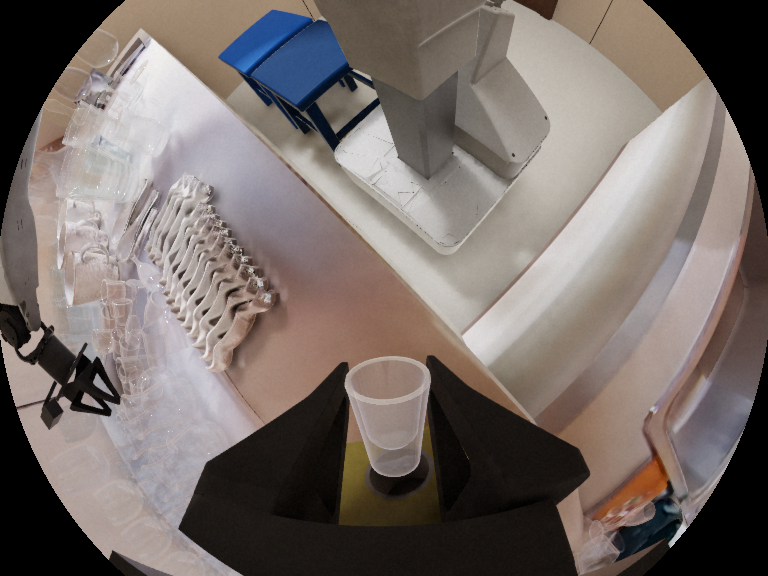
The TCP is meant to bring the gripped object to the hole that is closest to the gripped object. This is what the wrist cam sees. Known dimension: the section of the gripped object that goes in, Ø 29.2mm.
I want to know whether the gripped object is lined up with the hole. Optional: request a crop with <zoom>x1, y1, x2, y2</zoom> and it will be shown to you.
<zoom>300, 340, 480, 520</zoom>
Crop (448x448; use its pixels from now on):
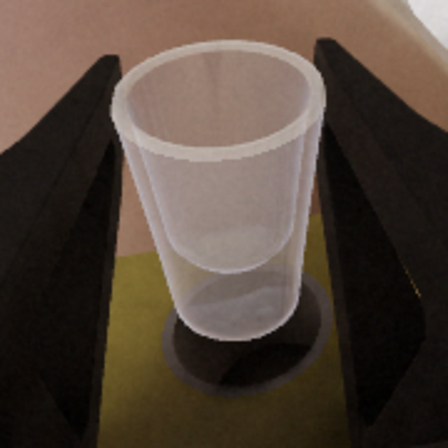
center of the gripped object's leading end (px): [236, 296]
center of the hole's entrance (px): [245, 325]
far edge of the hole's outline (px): [224, 277]
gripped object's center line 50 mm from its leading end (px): [217, 93]
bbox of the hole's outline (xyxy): [172, 270, 321, 387]
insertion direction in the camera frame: [0.27, 0.93, 0.24]
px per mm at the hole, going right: 5.0
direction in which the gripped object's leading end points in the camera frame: [0.08, 0.97, 0.23]
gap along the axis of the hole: 0.006 m
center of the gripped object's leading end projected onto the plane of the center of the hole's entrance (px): [243, 312]

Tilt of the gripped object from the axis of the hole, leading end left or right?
left

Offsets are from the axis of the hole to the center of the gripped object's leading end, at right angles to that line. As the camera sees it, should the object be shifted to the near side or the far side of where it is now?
the near side

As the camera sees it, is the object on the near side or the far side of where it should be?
the far side
